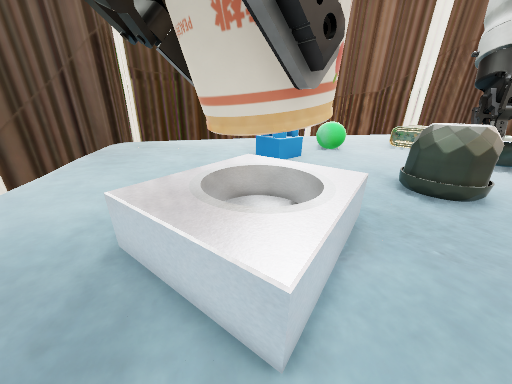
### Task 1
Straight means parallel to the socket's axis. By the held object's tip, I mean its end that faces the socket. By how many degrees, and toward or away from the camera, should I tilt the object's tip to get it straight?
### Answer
7 degrees, toward the camera.
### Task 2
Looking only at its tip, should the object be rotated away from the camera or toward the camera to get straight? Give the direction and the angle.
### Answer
Toward the camera, 7°
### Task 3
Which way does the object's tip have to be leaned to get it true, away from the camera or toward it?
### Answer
Toward
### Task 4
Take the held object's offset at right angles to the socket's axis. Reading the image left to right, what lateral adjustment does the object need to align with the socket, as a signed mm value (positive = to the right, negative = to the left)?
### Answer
-2.9 mm
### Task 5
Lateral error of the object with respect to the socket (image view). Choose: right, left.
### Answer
Right
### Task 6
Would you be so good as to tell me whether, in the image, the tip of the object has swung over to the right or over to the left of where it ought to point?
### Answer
It has swung 7° over to the right.
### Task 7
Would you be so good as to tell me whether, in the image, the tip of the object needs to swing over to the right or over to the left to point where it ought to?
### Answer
It needs to swing 7° over to the left.
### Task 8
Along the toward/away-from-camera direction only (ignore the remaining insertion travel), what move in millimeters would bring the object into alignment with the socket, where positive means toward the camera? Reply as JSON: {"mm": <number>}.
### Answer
{"mm": -4.9}
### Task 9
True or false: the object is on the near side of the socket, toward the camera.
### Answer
True
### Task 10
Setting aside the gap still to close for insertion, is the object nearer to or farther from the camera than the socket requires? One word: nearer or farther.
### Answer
nearer
